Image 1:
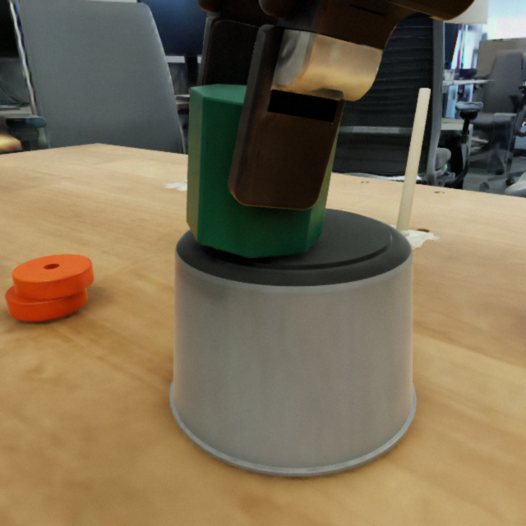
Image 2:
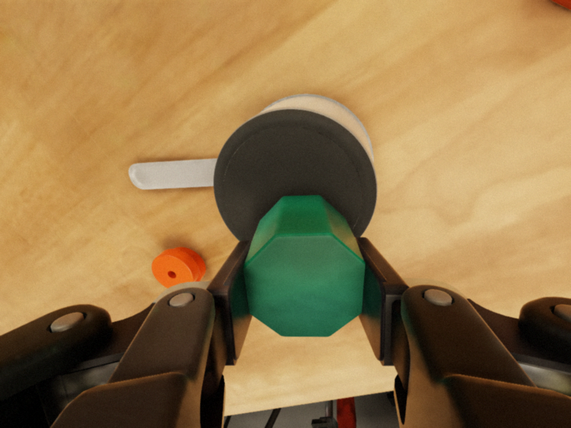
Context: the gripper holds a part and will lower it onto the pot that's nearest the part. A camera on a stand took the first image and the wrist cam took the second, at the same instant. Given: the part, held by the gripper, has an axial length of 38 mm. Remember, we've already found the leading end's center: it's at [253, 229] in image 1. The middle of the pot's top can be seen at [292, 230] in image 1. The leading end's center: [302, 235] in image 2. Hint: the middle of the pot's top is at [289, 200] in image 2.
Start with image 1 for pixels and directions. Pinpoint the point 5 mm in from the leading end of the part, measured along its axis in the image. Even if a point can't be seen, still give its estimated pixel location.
[255, 213]
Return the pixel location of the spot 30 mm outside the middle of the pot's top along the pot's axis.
[292, 133]
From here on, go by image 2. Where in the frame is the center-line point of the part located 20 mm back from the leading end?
[303, 259]
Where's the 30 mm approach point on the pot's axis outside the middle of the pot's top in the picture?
[274, 234]
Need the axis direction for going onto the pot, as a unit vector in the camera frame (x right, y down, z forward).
[0.18, -0.42, 0.89]
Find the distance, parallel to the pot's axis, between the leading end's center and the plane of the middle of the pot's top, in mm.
4 mm
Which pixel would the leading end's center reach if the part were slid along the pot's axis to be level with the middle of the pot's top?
[303, 231]
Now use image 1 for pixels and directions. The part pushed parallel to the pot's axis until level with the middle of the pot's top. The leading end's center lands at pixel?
[253, 241]
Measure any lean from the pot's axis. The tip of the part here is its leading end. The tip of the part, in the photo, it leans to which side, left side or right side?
left
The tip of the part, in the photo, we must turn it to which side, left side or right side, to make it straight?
right
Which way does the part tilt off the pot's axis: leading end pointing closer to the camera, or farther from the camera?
Farther
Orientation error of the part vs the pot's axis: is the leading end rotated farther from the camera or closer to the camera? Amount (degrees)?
6 degrees farther
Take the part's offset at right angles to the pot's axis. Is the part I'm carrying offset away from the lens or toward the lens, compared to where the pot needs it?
It's offset toward the lens.
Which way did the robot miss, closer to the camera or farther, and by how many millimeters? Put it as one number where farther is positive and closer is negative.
-11 mm
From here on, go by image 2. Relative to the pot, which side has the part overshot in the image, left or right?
Right
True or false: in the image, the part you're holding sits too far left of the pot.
False
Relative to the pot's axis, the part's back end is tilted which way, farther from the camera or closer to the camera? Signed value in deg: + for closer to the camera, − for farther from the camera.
+6
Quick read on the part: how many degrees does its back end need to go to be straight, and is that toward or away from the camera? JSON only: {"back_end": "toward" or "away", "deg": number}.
{"back_end": "away", "deg": 6}
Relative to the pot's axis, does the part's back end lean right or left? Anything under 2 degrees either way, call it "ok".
Right
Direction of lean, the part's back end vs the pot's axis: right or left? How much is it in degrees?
6 degrees right
